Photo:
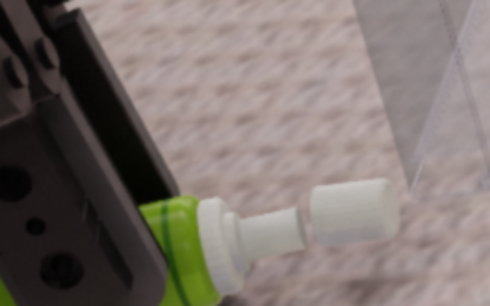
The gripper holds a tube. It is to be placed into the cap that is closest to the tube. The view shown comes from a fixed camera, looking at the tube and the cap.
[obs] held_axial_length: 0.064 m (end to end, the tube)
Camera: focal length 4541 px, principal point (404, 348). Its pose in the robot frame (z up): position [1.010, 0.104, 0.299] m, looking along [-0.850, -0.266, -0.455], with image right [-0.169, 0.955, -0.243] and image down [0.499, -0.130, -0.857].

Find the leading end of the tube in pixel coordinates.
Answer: (301, 227)
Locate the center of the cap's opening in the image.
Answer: (320, 216)
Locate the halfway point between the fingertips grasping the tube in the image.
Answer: (96, 240)
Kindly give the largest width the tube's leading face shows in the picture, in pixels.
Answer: 42 px
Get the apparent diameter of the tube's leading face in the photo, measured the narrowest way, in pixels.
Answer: 7 px
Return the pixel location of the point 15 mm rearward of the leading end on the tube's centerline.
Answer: (206, 249)
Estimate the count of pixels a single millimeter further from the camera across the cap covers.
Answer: 2.1
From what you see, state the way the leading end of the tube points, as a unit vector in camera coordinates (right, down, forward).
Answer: [0.96, -0.22, -0.15]
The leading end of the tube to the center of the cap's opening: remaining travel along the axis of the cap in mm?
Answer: 2.4 mm
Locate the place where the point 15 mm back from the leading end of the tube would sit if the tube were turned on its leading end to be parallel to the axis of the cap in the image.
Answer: (208, 239)
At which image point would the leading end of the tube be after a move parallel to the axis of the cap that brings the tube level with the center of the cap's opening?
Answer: (317, 225)
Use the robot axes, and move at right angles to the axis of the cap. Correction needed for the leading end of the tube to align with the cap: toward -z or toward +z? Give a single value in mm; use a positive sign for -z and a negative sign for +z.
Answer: -0.2
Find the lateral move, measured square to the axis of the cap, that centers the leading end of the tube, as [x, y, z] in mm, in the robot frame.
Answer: [-2.6, 0.1, 0.2]
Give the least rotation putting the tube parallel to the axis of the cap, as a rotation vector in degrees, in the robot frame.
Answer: [-1, 0, -11]
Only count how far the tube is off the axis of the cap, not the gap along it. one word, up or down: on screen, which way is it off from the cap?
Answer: down
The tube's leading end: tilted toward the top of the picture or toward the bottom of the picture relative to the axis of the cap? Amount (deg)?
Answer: Up, 6°
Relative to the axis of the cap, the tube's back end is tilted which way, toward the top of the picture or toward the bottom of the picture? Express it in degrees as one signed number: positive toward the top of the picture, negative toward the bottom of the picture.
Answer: -6
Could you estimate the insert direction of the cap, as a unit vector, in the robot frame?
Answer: [0.04, 1.00, 0.00]
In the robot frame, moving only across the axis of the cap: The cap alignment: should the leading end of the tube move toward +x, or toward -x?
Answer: -x
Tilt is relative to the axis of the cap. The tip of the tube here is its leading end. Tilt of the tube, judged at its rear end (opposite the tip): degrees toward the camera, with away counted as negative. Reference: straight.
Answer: 9°
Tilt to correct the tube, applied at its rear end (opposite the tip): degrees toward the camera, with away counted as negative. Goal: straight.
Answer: -9°
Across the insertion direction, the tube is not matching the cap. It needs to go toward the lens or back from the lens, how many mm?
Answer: Back from the lens, 2.2 mm.
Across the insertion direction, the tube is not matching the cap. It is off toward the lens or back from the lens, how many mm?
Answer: Toward the lens, 2.2 mm.
